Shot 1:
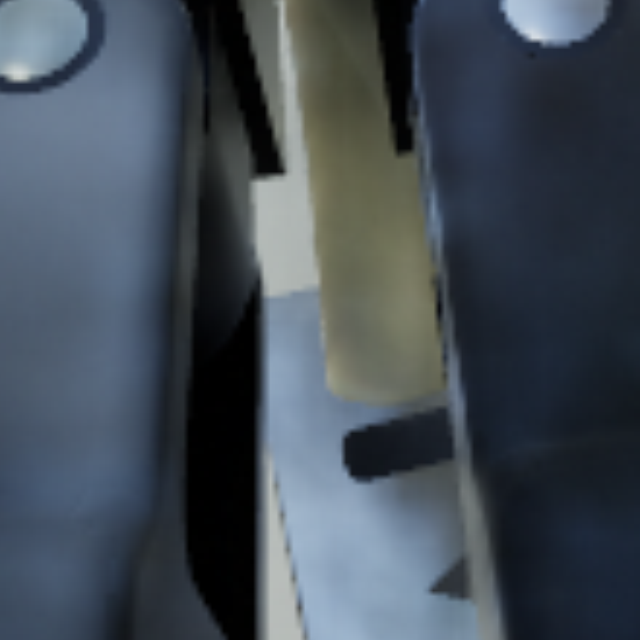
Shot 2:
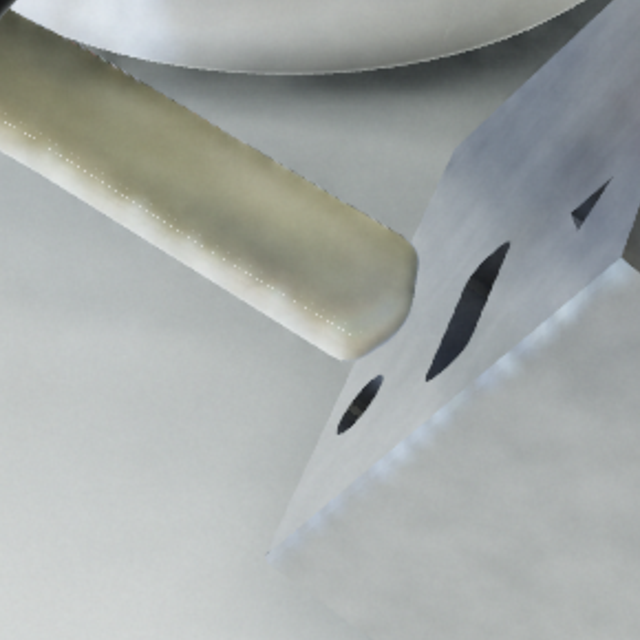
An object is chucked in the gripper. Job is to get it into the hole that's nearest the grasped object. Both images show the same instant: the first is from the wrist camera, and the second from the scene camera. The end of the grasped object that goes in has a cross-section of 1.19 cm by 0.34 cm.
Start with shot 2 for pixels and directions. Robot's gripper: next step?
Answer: Tilt the object's rear end 6 degrees toward the top of the picture and 7 degrees toward the viewer, pivoting on its leading end. Twist it 11 degrees anticlockwise, as seen from its rear end. Shift the object 3.3 mm toward the top of the picture. Then slide it straight in.
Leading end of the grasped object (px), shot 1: [394, 398]
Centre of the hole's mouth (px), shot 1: [418, 440]
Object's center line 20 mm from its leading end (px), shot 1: [379, 237]
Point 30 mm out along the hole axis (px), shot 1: [405, 234]
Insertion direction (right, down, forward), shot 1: [-0.02, 0.74, 0.67]
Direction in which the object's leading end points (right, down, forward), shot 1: [0.02, 0.84, 0.55]
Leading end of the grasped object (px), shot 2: [407, 317]
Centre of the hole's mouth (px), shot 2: [468, 310]
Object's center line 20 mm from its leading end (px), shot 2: [181, 180]
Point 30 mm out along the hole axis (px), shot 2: [154, 68]
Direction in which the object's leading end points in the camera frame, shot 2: [0.85, 0.52, 0.13]
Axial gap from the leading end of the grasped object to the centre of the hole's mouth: 3.2 mm
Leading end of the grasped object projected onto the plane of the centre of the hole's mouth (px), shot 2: [440, 342]
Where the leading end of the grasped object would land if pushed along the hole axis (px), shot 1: [395, 418]

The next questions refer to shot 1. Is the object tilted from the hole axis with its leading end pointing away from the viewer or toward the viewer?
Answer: Toward

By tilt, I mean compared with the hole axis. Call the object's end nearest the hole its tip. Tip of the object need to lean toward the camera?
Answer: No
